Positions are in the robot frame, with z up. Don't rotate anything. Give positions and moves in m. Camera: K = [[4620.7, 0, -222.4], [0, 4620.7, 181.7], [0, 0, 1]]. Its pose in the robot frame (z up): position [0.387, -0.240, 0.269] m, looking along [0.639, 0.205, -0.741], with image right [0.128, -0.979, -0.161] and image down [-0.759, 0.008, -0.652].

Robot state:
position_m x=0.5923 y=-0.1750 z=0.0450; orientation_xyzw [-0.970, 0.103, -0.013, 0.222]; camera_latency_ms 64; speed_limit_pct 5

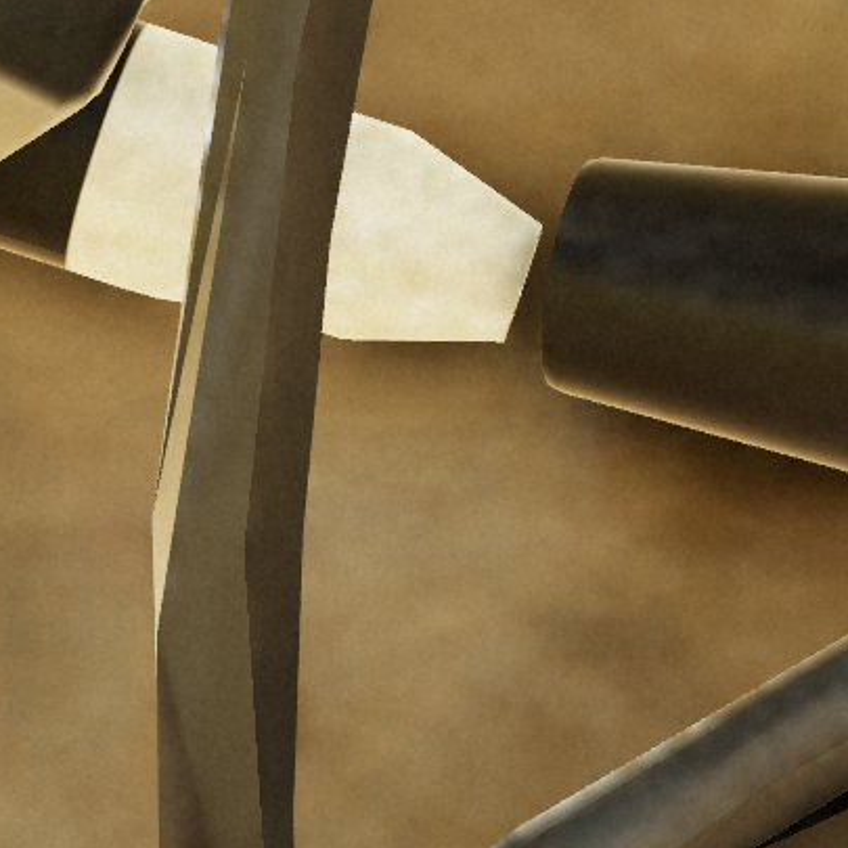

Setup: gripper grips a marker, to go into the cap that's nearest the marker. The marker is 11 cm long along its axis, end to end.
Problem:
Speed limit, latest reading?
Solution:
5%
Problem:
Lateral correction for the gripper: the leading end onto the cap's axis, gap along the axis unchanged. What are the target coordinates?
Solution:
x=0.5923 y=-0.1750 z=0.0470
